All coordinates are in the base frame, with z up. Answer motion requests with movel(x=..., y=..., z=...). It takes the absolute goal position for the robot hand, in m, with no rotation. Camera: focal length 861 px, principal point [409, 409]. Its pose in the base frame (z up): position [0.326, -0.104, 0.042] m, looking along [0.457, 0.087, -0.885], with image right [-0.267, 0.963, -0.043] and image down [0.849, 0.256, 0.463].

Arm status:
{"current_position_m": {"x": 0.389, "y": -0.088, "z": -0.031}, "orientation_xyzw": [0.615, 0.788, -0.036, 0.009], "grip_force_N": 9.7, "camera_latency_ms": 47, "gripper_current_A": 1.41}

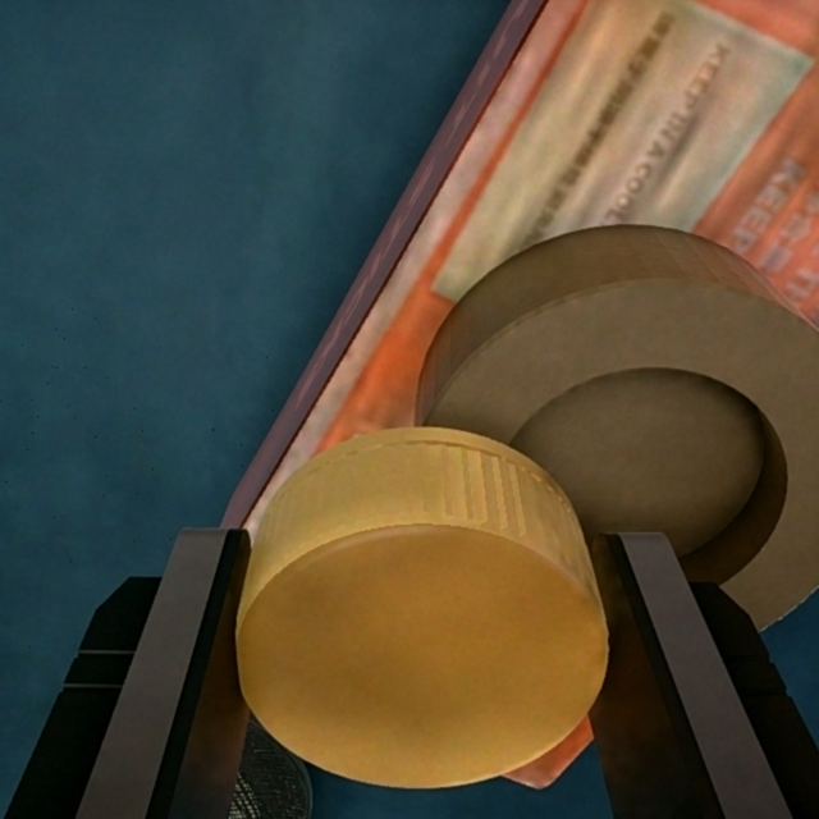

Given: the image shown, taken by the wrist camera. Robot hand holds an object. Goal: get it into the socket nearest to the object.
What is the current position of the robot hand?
{"x": 0.389, "y": -0.088, "z": -0.031}

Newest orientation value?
[0.615, 0.788, -0.036, 0.009]

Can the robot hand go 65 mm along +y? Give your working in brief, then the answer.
Now at {"x": 0.389, "y": -0.088, "z": -0.031}
Move by {"x": 0.000, "y": 0.065, "z": 0.000}
x: 0.389 + 0.000 = 0.389
y: -0.088 + 0.065 = -0.023
z: -0.031 + 0.000 = -0.031
Answer: movel(x=0.389, y=-0.023, z=-0.031)

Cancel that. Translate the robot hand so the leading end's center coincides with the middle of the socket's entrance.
movel(x=0.385, y=-0.057, z=-0.053)
